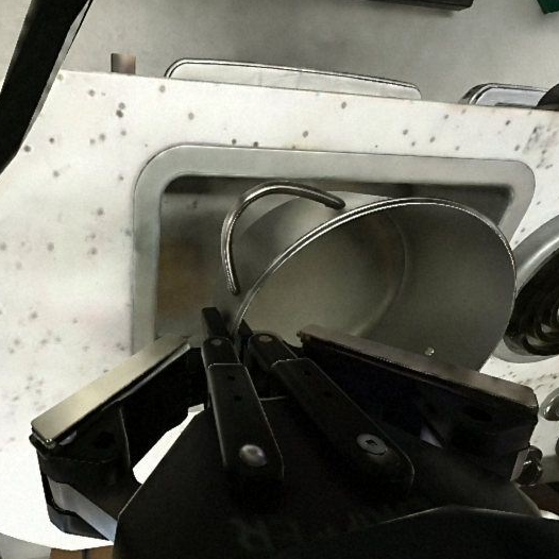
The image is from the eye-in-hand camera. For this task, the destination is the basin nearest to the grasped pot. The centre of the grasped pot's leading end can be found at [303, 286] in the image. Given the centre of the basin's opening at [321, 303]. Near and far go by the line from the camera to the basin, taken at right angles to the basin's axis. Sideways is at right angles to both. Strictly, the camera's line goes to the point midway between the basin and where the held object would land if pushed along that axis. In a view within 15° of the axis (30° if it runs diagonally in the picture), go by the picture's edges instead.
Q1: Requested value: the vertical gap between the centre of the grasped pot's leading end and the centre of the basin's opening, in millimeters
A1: 9
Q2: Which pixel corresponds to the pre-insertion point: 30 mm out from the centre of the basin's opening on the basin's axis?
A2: [351, 328]
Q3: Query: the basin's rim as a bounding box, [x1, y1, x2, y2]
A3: [151, 174, 520, 403]
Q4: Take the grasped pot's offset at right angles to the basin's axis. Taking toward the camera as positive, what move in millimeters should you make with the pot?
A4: -29 mm
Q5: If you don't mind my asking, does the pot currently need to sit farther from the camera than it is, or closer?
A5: farther
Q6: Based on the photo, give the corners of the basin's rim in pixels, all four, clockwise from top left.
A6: [162, 174], [520, 186], [419, 383], [151, 403]
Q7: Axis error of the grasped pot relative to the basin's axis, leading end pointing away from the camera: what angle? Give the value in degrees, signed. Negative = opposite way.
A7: +3
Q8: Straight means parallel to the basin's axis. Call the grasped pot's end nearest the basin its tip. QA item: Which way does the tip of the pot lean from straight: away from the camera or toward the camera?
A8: The tip leans 3° away from the camera.
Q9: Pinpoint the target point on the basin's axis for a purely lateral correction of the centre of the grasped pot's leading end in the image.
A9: [329, 310]
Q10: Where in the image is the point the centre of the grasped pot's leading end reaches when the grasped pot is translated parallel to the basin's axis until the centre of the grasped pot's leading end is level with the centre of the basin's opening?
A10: [296, 281]
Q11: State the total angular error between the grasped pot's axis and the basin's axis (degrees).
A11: 3
